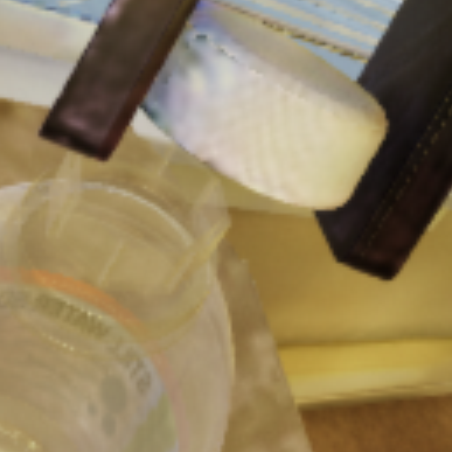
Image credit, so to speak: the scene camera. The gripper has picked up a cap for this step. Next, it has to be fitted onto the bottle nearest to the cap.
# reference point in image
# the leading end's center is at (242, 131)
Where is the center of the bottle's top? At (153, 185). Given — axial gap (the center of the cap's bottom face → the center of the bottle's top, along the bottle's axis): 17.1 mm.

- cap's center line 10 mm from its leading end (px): (285, 60)
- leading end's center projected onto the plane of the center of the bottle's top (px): (178, 234)
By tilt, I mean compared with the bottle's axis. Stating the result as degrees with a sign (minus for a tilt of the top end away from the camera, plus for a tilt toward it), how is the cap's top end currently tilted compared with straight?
-11°
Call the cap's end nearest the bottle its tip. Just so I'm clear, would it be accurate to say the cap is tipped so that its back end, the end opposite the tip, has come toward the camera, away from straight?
No
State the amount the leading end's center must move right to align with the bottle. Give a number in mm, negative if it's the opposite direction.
-6
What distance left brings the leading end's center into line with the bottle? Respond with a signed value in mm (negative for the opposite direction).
6
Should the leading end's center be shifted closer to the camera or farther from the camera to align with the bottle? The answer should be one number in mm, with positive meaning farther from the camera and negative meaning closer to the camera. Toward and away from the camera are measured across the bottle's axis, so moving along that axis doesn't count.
6
